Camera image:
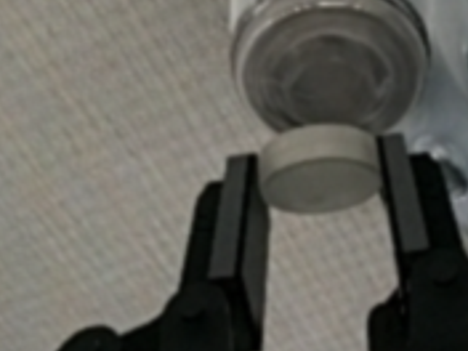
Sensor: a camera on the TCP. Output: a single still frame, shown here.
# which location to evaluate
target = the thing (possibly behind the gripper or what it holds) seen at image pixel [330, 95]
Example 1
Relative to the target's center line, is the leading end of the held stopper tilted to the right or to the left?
left

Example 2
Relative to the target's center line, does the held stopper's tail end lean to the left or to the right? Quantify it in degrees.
right, 6°

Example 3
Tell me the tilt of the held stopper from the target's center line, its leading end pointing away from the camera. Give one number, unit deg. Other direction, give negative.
-19

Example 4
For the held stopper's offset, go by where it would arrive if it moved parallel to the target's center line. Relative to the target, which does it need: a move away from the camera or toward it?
toward

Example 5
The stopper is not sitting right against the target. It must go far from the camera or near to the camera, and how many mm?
Near to the camera, by 8.6 mm.

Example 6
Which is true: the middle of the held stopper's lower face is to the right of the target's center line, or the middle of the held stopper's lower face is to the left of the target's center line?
left

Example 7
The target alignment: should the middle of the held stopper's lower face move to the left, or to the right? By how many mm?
right, 2.6 mm

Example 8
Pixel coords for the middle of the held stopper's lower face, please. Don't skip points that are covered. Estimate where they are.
(319, 156)

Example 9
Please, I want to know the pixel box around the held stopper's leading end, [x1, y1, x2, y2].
[258, 124, 379, 184]

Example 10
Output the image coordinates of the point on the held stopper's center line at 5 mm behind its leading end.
(320, 175)

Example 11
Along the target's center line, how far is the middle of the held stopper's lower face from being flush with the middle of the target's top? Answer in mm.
12.6 mm

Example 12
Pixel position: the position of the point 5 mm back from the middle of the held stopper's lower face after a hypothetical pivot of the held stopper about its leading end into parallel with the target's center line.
(318, 171)

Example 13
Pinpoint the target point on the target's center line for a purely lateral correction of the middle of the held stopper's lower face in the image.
(330, 129)
